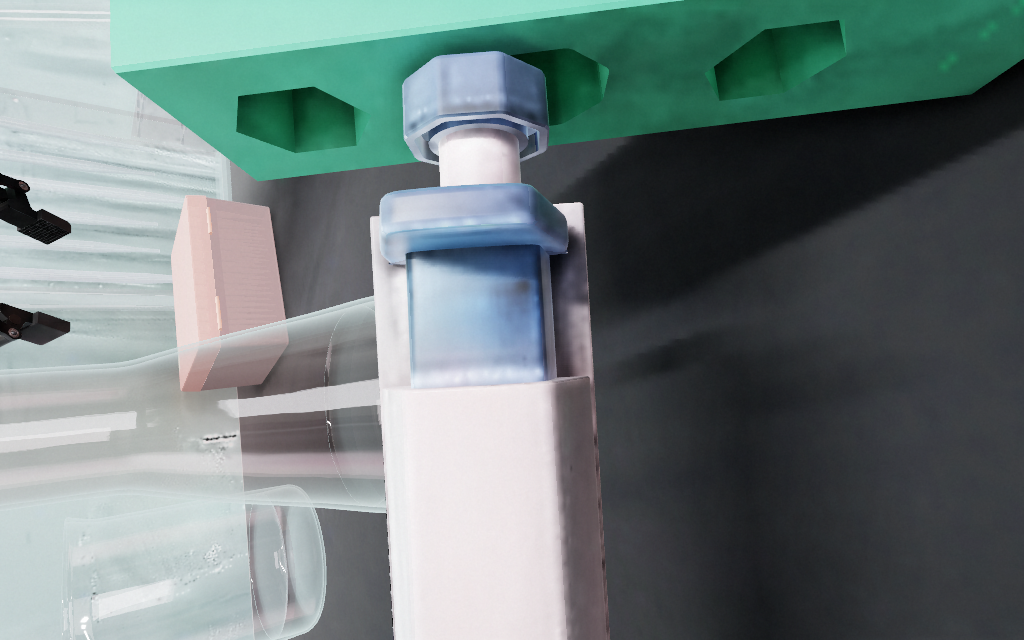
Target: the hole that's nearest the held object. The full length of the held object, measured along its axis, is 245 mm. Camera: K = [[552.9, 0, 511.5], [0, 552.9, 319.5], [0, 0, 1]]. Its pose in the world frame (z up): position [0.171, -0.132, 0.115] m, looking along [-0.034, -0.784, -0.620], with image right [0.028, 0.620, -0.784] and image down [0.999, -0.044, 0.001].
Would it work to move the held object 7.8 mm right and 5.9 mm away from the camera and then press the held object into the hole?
No. Tilt the held object's back end 3° right and 3° toward the camera, pivoting on its leading end. Then make that move, and push it straight in.

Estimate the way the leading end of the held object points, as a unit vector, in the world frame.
[-1.00, -0.05, 0.00]

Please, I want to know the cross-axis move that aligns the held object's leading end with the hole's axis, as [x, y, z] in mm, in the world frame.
[-0.1, 0.6, -9.8]

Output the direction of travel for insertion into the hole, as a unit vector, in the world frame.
[-0.99, -0.13, 0.00]

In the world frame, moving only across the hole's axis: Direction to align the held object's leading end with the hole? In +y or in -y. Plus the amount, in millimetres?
+y, 0.6 mm

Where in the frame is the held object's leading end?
(475,88)

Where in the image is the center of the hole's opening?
(536,94)

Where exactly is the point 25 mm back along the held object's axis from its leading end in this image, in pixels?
(486,284)

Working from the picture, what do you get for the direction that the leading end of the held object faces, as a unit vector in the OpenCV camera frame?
[-0.06, -1.00, 0.07]

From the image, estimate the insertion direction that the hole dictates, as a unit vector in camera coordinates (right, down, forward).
[-0.11, -0.99, 0.13]

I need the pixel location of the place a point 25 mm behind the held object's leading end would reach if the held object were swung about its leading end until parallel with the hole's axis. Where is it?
(496,281)

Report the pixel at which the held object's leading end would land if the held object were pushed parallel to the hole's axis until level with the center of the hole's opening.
(474,77)

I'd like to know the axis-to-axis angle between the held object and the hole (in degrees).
5°
